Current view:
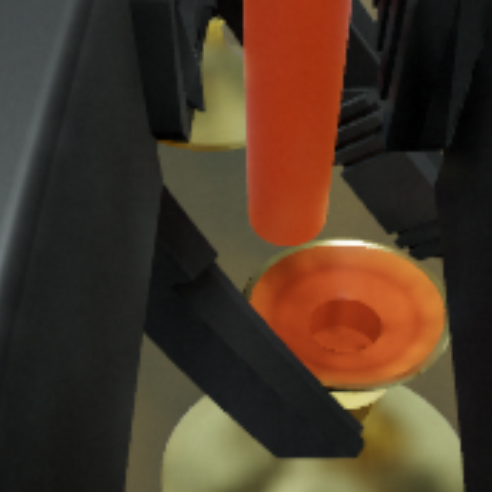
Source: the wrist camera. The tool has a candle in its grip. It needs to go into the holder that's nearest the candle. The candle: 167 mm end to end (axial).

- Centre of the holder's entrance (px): (347, 308)
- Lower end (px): (287, 216)
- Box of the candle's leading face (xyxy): [248, 185, 325, 249]
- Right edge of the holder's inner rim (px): (441, 313)
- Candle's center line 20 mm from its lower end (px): (290, 152)
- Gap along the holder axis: 20.8 mm
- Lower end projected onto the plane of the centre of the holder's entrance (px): (280, 297)
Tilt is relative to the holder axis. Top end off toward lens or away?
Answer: toward
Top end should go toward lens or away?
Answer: away
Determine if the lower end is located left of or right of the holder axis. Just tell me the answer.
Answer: Left
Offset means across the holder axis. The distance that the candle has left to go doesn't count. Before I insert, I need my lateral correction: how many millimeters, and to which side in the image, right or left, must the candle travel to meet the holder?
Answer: 11.1 mm, right
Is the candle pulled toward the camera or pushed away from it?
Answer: pushed
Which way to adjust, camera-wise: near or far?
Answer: Near.
